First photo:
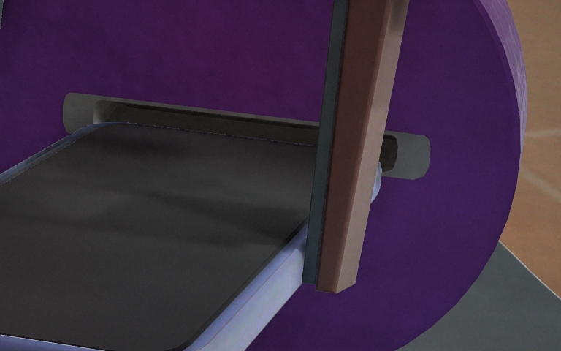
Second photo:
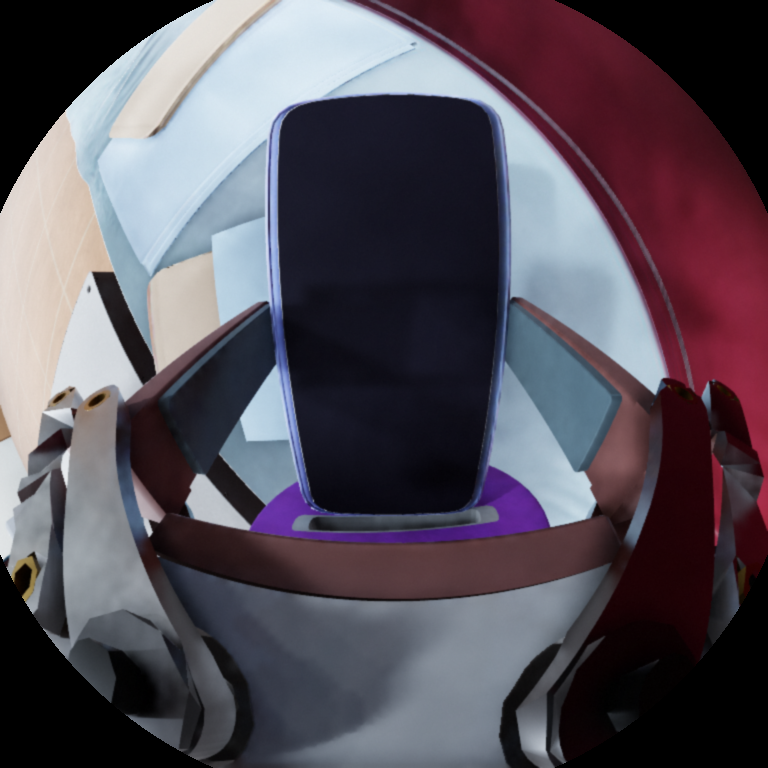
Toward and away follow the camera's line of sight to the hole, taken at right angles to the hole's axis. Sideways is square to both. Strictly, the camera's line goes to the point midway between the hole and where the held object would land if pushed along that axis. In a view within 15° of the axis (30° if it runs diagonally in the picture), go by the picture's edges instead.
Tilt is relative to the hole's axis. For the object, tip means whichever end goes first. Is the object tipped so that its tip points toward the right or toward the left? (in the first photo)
Its tip points toward the right.

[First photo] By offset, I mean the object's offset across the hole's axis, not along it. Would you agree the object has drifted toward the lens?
No

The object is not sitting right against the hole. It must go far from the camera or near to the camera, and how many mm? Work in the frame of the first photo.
Near to the camera, by 2.0 mm.

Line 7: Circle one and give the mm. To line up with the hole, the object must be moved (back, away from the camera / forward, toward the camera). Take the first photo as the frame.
Forward, toward the camera, 2.0 mm

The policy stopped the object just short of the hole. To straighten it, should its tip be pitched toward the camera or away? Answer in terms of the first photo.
Its tip should be pitched toward the camera.
